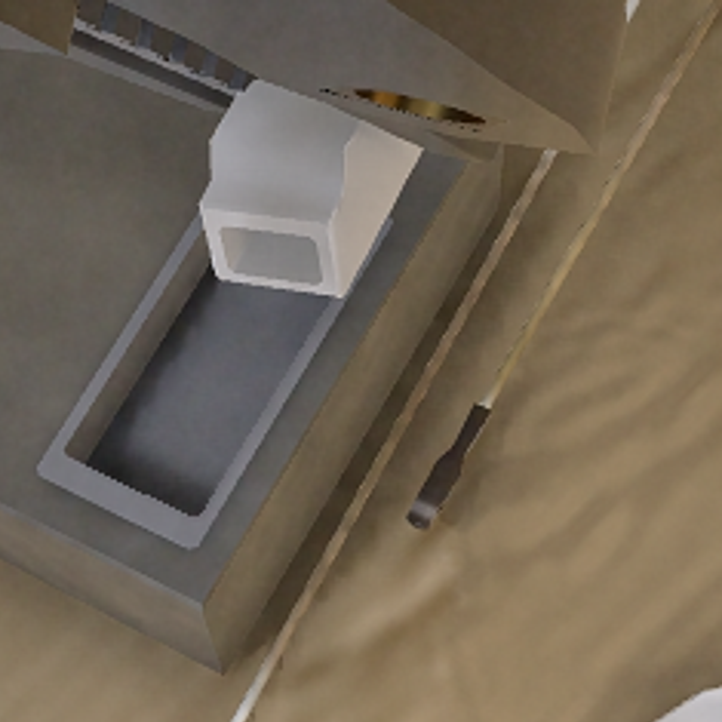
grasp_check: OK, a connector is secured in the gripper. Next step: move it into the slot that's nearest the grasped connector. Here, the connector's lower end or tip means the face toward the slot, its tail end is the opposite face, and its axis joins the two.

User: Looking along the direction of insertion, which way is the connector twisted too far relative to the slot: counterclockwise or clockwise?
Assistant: counterclockwise
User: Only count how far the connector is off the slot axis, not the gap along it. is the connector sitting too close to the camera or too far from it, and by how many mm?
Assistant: too close to the camera, 1.5 mm
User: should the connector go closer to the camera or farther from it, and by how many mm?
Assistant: farther from the camera, 1.5 mm
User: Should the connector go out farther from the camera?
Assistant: Yes
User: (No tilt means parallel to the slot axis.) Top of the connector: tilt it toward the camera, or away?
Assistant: Toward
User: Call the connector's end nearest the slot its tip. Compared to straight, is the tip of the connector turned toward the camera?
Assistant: Yes
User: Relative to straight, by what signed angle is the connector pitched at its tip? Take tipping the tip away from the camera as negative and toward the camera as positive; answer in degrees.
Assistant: +18°
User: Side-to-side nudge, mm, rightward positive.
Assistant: -12.4 mm
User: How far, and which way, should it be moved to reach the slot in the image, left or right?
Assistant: 12.4 mm left
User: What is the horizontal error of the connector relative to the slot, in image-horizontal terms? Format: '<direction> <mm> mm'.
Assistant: right 12.4 mm
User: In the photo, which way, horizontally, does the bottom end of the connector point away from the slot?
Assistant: Right
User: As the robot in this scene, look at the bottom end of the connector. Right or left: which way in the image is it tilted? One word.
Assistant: right
